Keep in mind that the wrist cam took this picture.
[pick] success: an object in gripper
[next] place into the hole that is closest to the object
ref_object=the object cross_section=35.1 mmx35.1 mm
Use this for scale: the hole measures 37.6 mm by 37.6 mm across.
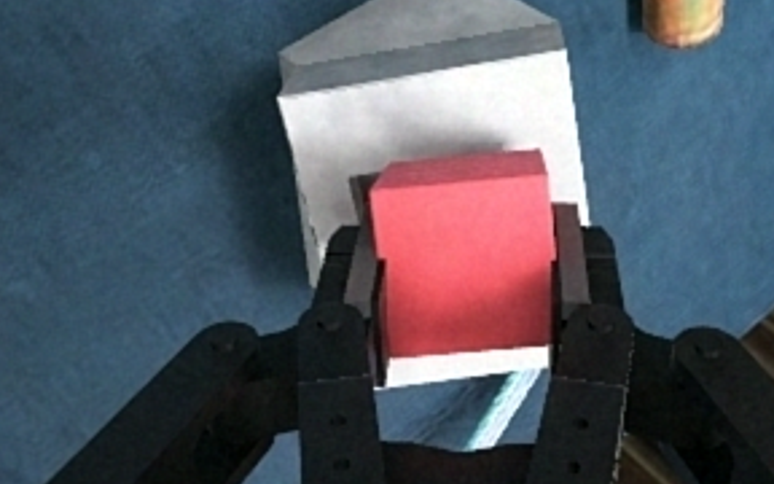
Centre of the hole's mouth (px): (439, 235)
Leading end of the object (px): (471, 230)
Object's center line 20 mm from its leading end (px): (469, 250)
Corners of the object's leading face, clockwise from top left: (387, 162), (541, 147), (553, 296), (405, 309)
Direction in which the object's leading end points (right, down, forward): [0.04, -0.22, 0.97]
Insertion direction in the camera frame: [0.03, -0.43, 0.90]
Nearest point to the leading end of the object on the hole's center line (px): (437, 255)
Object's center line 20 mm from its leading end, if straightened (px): (469, 270)
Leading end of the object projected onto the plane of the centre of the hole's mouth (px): (472, 211)

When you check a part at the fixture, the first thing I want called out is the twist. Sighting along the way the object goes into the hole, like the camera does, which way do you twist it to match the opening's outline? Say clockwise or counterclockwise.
counterclockwise

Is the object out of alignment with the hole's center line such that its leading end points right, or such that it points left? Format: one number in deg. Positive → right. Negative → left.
1.4

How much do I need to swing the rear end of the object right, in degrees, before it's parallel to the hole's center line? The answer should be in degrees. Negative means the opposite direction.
1.4

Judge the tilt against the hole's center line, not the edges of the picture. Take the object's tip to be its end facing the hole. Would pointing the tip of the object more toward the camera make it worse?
No

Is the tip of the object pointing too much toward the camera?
No

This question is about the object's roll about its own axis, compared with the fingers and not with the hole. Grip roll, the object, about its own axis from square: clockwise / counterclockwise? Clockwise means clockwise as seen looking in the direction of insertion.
Counterclockwise

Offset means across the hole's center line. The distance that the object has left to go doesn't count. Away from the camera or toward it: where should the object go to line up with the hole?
Away from it

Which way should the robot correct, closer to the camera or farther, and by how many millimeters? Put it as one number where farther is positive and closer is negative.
+7.2 mm
